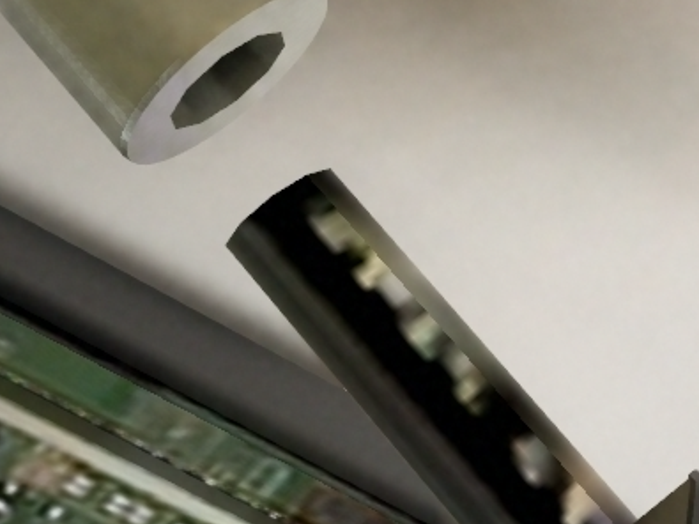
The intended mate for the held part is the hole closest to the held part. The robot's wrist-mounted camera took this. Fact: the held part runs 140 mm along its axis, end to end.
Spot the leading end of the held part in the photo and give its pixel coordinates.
(279, 207)

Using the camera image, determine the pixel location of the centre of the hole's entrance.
(229, 79)

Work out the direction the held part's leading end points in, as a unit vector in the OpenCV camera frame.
[-0.66, -0.75, 0.09]

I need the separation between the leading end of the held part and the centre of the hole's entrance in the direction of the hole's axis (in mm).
10.9 mm

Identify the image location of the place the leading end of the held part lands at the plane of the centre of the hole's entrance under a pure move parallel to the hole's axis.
(187, 101)

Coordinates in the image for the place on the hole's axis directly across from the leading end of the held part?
(319, 181)

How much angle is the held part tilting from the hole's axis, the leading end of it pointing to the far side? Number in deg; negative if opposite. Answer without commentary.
-1

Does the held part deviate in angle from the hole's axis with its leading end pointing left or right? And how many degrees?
0 degrees

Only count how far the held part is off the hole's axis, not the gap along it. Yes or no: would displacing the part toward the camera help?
No

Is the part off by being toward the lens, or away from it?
Toward the lens, 2.6 mm.
